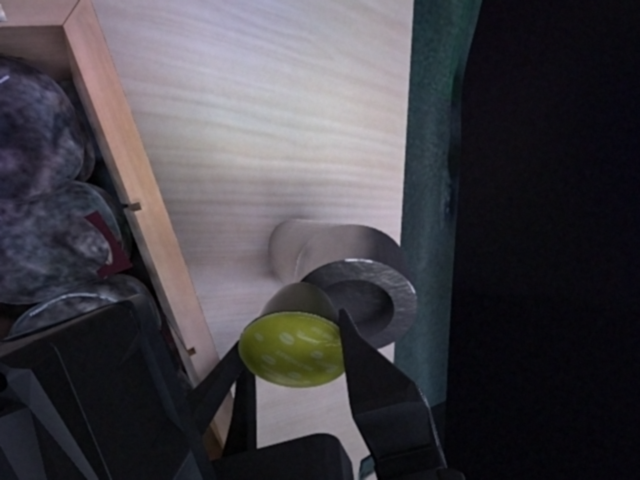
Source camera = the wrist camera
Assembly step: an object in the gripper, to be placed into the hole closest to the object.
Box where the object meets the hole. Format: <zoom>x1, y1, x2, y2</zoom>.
<zoom>120, 100, 450, 430</zoom>
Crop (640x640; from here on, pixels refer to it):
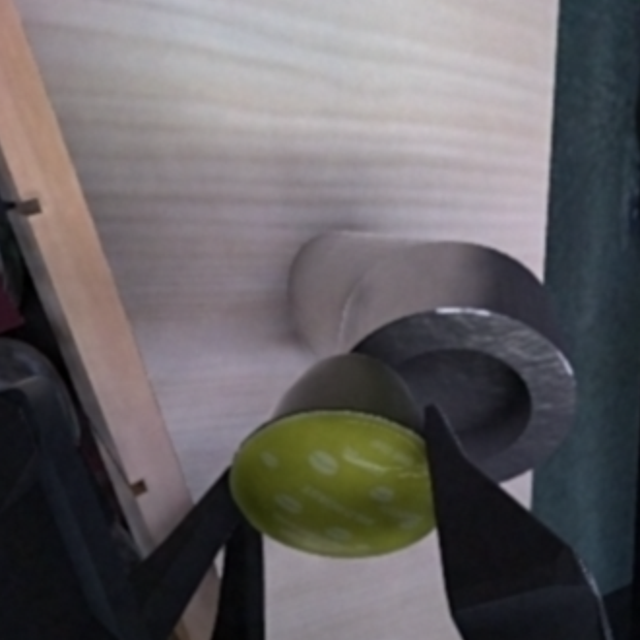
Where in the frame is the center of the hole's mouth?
(452, 410)
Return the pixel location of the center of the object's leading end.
(352, 390)
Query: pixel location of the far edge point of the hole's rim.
(447, 464)
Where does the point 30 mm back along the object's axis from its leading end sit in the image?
(342, 475)
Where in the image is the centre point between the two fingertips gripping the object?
(339, 451)
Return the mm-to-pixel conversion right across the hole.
3.5
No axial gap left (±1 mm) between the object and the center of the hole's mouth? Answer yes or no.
yes
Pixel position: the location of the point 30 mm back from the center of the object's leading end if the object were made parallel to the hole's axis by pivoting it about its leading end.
(341, 473)
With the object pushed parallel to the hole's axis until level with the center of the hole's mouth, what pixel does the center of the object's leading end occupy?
(352, 389)
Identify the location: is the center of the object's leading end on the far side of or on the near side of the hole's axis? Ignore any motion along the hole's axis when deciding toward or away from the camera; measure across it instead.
near side
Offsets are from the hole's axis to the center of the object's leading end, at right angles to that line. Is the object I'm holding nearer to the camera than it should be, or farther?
It's nearer than it should be.
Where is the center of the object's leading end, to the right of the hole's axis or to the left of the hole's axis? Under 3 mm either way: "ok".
left
